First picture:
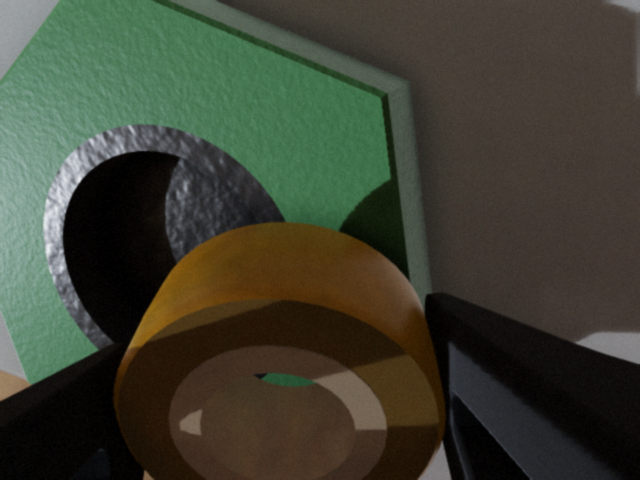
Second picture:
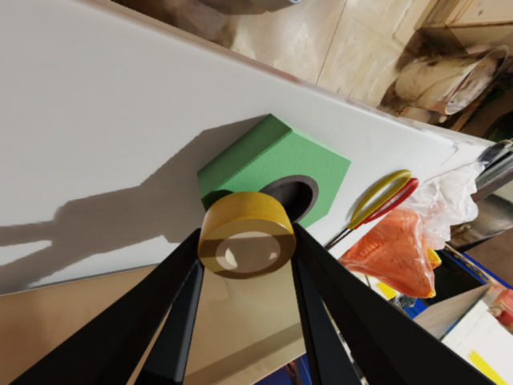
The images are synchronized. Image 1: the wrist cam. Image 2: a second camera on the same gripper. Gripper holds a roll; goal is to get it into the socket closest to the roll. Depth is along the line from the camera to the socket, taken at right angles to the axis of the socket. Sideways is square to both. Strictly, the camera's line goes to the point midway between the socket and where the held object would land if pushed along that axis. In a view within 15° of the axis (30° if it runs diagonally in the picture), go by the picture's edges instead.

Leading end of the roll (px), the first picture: (290, 339)
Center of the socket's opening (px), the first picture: (165, 271)
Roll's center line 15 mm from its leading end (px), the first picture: (280, 411)
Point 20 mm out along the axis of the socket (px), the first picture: (92, 323)
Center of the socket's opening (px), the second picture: (282, 209)
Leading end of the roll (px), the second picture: (246, 223)
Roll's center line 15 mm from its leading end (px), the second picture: (248, 247)
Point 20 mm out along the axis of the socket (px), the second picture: (298, 234)
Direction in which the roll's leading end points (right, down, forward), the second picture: [-0.11, -0.55, 0.83]
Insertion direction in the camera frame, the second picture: [-0.34, -0.64, 0.69]
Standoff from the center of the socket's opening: 9 mm
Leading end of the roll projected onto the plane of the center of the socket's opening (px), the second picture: (241, 212)
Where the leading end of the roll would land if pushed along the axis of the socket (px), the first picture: (307, 314)

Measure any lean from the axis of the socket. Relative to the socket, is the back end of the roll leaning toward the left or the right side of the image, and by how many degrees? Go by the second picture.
Toward the left side, 9 degrees

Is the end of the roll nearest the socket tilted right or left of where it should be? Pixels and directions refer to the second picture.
right

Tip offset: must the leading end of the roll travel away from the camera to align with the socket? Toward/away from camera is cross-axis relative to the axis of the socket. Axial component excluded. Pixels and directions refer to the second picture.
Yes

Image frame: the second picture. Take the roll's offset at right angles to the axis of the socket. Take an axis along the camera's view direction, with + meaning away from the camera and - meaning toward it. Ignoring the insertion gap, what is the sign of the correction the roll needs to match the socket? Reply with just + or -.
+

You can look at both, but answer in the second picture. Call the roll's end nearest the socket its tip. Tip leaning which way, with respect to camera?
Away from the camera.
